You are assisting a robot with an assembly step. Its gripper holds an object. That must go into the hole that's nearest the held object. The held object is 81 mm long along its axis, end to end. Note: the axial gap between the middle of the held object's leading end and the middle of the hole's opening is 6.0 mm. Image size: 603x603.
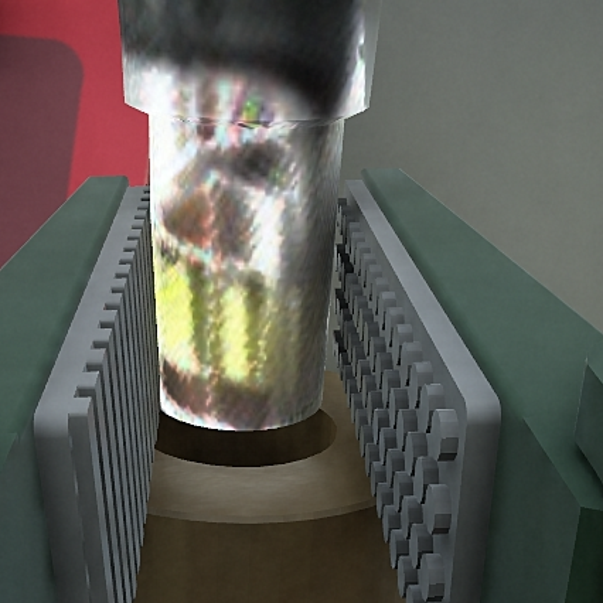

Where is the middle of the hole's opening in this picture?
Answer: (234, 423)
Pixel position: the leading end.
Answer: (238, 397)
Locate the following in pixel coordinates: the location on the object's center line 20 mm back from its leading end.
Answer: (242, 227)
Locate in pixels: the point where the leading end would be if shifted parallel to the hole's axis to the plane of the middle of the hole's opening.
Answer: (236, 442)
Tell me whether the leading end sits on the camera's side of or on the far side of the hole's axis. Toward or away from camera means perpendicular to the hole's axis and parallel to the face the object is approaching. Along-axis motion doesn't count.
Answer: Camera's side
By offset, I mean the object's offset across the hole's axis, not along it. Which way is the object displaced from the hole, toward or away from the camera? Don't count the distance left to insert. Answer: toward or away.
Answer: toward
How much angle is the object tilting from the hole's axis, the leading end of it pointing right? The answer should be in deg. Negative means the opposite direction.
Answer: +1
